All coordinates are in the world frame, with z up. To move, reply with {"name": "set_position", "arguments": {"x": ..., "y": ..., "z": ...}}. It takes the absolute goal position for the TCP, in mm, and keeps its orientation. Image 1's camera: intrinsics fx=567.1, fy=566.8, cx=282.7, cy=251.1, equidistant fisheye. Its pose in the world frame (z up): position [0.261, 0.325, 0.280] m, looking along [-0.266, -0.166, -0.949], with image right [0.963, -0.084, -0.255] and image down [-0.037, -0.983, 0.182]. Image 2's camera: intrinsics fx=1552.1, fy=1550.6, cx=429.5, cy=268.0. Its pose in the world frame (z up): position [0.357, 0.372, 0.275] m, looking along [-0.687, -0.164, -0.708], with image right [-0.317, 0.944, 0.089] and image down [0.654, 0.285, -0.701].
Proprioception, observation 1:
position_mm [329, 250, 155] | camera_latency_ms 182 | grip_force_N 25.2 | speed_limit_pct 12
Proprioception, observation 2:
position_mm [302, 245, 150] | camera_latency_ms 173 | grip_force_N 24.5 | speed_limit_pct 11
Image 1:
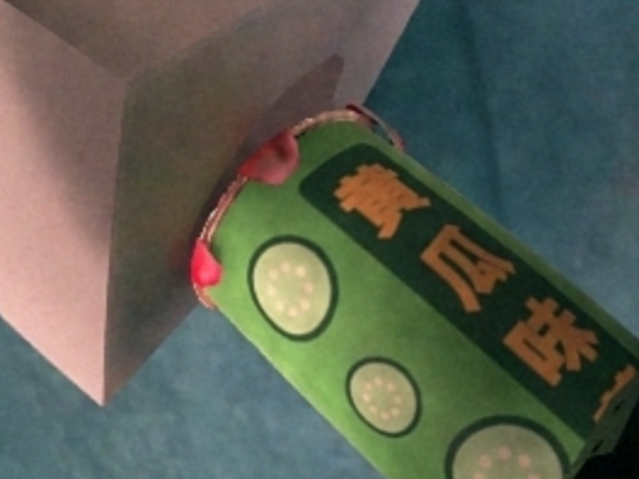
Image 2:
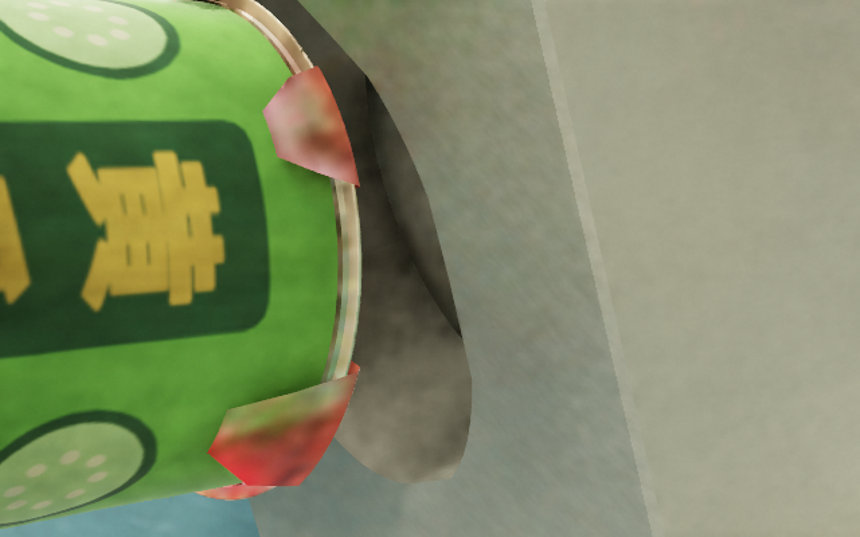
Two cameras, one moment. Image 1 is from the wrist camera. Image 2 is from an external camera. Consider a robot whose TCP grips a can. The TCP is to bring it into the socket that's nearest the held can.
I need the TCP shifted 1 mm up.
{"name": "set_position", "arguments": {"x": 302, "y": 245, "z": 151}}

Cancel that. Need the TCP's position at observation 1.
[329, 250, 155]
